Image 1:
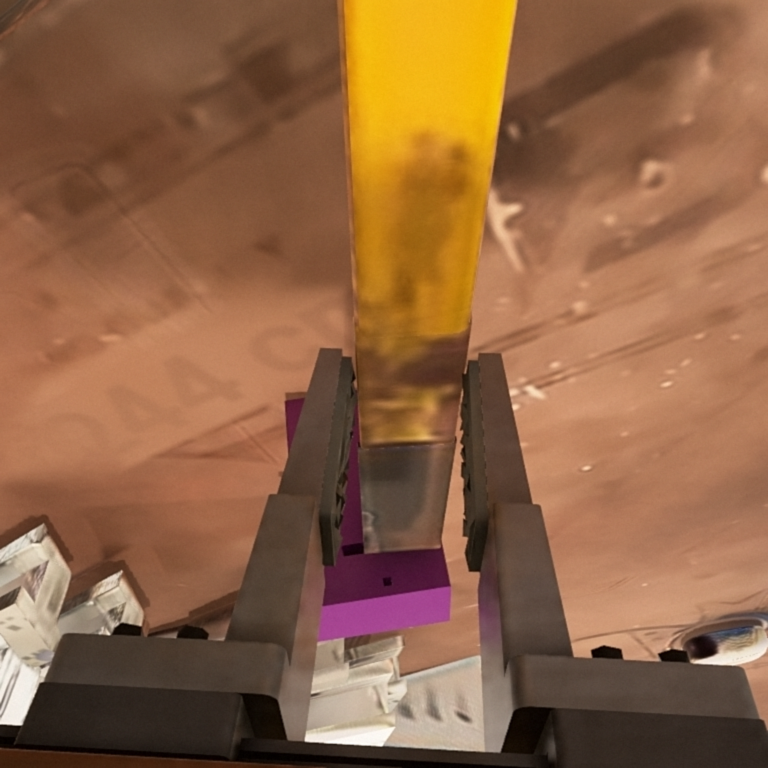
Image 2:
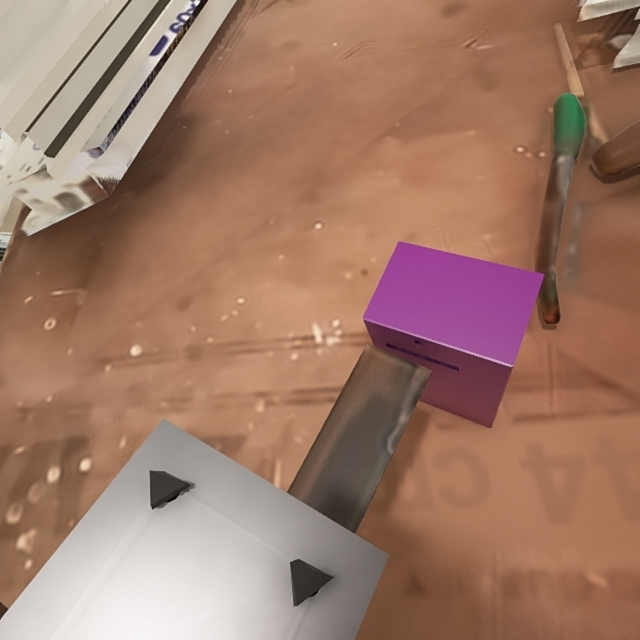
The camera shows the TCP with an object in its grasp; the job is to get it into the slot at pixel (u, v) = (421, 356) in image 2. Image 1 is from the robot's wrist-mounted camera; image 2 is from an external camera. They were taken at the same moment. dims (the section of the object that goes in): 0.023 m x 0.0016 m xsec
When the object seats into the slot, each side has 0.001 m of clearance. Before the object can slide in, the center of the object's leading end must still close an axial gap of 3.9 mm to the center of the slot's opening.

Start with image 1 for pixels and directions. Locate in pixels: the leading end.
[402, 548]
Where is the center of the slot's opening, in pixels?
[382, 545]
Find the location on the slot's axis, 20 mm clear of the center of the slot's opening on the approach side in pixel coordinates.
[377, 515]
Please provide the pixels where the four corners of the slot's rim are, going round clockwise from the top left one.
[341, 545], [421, 533], [423, 544], [342, 556]
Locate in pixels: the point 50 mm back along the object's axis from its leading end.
[406, 467]
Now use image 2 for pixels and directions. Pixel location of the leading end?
[398, 356]
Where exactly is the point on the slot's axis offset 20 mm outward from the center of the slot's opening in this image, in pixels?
[398, 412]
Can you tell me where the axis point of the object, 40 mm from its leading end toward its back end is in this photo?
[341, 470]
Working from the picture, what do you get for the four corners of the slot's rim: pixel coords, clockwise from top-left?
[385, 342], [459, 367], [458, 371], [386, 346]
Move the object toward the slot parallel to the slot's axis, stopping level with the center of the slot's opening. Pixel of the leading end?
[403, 346]
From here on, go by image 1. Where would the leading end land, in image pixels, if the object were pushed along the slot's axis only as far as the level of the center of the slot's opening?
[402, 554]
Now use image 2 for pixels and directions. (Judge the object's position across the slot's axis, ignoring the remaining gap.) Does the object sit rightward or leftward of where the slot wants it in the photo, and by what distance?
Leftward, 6.6 mm
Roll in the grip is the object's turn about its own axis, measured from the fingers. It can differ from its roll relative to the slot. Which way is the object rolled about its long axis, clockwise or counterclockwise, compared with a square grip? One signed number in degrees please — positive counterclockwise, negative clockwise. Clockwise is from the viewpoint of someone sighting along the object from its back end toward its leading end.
7.4
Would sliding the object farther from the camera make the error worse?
No
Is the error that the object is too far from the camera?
No
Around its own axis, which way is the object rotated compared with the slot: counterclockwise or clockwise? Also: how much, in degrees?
clockwise, 3.6 degrees
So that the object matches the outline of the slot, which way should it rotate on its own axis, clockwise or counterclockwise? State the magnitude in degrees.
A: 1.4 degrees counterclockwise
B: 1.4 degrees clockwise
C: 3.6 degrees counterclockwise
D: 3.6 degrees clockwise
C
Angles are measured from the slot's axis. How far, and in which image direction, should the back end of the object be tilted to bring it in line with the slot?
3.3° to the right
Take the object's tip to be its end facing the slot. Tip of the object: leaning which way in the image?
Right
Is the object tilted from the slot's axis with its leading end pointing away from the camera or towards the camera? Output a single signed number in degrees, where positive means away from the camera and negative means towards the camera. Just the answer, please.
0.8
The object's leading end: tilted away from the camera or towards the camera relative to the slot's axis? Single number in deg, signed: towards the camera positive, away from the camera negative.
-0.8
